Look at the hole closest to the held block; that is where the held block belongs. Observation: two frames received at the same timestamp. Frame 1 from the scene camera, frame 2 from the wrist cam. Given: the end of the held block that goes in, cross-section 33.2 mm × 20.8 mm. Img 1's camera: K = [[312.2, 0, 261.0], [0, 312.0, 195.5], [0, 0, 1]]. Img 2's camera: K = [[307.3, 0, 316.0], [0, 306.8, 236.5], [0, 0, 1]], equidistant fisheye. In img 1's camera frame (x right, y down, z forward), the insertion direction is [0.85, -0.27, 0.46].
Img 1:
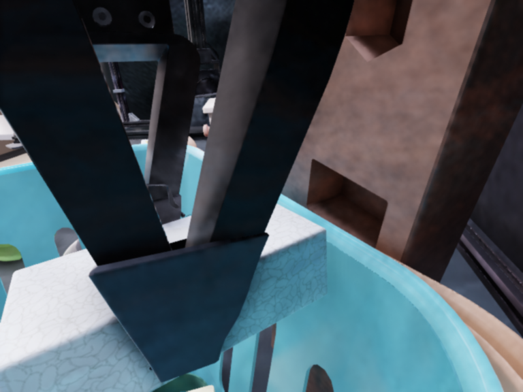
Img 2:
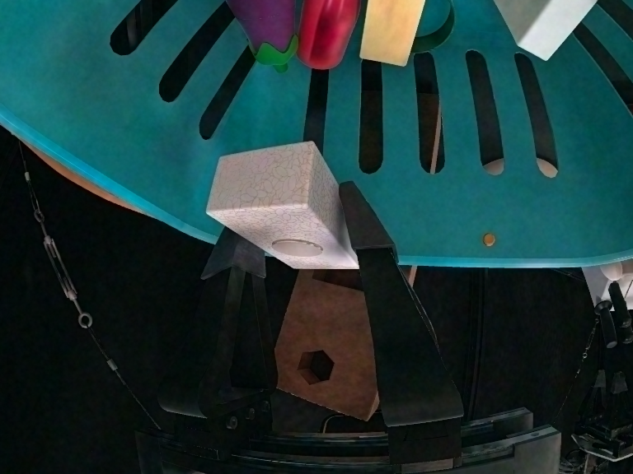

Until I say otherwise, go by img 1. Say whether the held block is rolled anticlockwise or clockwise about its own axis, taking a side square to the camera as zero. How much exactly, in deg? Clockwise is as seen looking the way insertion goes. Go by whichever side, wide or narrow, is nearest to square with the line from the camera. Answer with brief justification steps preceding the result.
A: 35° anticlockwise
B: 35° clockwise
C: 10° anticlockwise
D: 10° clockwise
Across its leading end, its midline runs from (288, 208) to (292, 267)
Square to the camera, that would run from (277, 207) to (304, 271)
So it's rolled about 35° clockwise
Answer: B
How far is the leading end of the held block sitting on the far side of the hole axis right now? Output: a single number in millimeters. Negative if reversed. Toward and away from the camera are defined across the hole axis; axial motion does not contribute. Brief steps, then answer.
Img 1: leading end at (290, 239), hole at (340, 204)
Img 2: leading end at (327, 248), hole at (345, 266)
Let g be the gap along the axis, d the offset away from img 1's camera, and s the offset downward in img 1
s ≈ 4.3 mm
In img 1 it looks 17.7 mm out along the axis: 0.76 g + 0.65 d - 0.02 s = 17.7
In img 2 it looks -0.5 mm across the axis (down is positive): -0.97 d - 0.25 s = -0.5
Solving: g = 23.9 mm, d = -0.6 mm
Answer: -0.6
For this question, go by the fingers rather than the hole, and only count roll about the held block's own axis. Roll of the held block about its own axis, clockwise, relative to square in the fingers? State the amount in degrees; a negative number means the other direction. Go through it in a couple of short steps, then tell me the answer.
Across its leading end, its midline runs from (288, 208) to (292, 267)
Square in the fingers, that would run from (285, 206) to (295, 269)
So it's rolled about 9° clockwise
Answer: 9
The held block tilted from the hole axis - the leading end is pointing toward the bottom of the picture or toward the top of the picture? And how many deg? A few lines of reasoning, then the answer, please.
Leading end at (290, 239)
50 mm back along its center line: (116, 311)
If it were straight, that would be at (116, 311)
The difference has a component of 0.1 px toward the bottom of the picture
At about 4.41 px/mm, that's 0.1 / 4.41 = 0.0 mm
Its rear end leans asin(0.0 / 50) = 0° that way
Answer: 0°
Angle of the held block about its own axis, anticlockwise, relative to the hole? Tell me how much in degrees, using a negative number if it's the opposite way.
12
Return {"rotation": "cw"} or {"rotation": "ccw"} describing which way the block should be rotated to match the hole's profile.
{"rotation": "cw"}
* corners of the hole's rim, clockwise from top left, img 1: (312, 157), (388, 201), (372, 257), (306, 206)
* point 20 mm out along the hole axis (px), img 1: (294, 222)
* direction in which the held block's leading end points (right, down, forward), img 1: [0.85, -0.27, 0.46]
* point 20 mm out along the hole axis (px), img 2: (334, 256)
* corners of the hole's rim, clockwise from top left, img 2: (322, 242), (380, 254), (369, 293), (311, 278)
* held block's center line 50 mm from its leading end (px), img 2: (282, 203)
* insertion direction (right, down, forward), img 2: [0.33, 0.33, 0.88]
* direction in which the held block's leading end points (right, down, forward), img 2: [0.33, 0.33, 0.88]
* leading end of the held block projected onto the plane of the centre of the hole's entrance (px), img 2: (340, 261)
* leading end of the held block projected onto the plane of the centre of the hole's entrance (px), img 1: (346, 215)
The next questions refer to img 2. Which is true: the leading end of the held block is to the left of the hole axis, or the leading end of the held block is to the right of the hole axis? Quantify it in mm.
left, 2.6 mm
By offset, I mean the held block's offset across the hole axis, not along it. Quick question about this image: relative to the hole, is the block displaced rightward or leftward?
It's displaced leftward.
